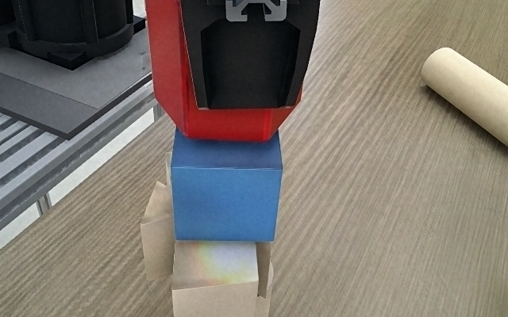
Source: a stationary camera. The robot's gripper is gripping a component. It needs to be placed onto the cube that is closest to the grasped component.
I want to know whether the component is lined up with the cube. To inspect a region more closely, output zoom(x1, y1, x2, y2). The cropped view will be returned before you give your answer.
zoom(110, 30, 350, 270)
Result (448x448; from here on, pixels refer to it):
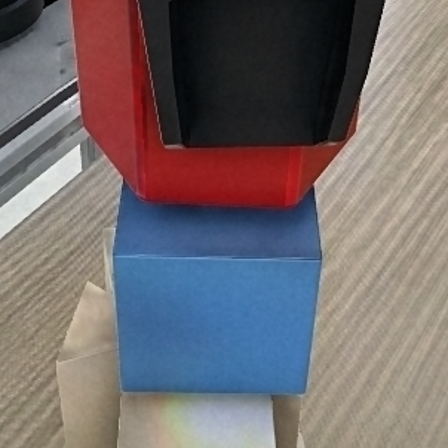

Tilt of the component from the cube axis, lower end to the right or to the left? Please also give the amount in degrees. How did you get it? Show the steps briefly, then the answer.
Lower end at (219, 129)
10 mm back along its center line: (221, 77)
If it were straight, that would be at (221, 75)
The difference has a component of 0.3 px to the left
At about 6.39 px/mm, that's 0.3 / 6.39 = 0.0 mm
Its upper end leans asin(0.0 / 10) = 0° that way
Final answer: 0°

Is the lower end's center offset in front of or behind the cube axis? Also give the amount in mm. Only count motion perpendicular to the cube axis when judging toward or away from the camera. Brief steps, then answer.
Lower end at (219, 129), cube at (218, 195)
Gap along the axis ≈ 3.9 mm
Pushed straight on, it lands at (219, 148)
Its miss has a component of 46.5 px away from the viewer
Scale that way ≈ 3.62 px/mm
Offset = 46.5 / 3.62 = 12.8 mm
Final answer: behind, 12.8 mm

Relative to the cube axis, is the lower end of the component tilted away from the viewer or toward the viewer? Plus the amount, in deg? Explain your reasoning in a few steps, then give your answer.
Lower end at (219, 129)
10 mm back along its center line: (221, 77)
If it were straight, that would be at (221, 75)
The difference has a component of 1.9 px toward the viewer
At about 3.24 px/mm, that's 1.9 / 3.24 = 0.6 mm
Its upper end leans asin(0.6 / 10) = 3° that way, so its lower end points away from the viewer
Final answer: away, 3°
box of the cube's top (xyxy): [110, 138, 324, 261]
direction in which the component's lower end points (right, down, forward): [-0.06, 0.73, 0.68]
